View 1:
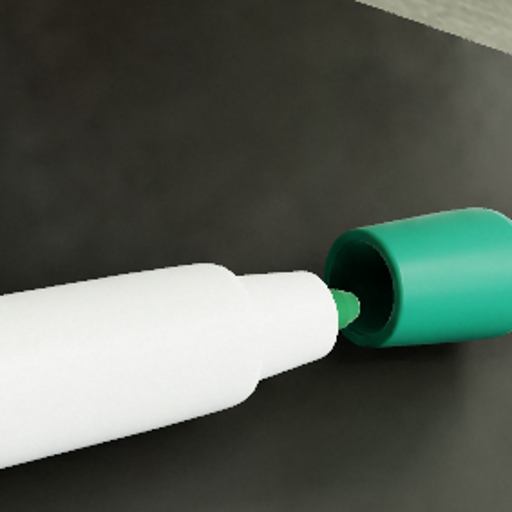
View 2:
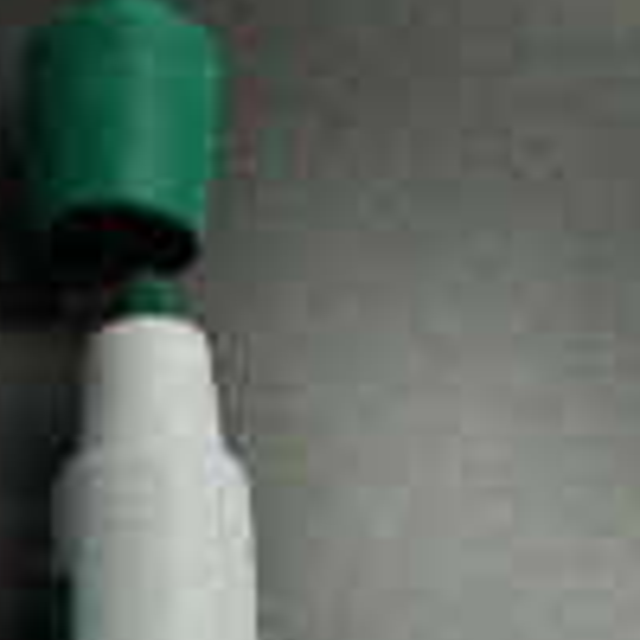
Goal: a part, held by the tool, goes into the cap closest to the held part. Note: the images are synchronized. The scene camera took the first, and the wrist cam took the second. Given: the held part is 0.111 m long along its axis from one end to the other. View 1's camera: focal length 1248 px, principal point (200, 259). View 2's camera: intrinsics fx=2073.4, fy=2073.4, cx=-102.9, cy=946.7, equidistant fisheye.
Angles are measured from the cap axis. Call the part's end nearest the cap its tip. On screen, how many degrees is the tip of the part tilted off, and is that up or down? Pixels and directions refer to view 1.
3.4°, up
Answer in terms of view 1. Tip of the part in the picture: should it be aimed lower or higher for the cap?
lower
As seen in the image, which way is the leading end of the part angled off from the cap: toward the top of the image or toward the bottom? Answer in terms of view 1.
top
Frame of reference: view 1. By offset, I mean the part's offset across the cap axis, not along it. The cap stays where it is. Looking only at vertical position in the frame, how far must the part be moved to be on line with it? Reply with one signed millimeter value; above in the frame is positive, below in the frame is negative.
+2 mm
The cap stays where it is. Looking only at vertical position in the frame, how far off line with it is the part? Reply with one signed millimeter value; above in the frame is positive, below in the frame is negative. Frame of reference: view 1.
-2 mm
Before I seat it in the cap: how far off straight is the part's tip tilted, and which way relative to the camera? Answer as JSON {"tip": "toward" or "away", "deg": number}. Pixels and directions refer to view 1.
{"tip": "away", "deg": 4.2}
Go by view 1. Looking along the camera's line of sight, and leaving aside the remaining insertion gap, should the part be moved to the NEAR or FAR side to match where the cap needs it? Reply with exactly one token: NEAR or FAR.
FAR
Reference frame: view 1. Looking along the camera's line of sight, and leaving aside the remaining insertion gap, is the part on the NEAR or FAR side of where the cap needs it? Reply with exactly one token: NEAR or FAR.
NEAR
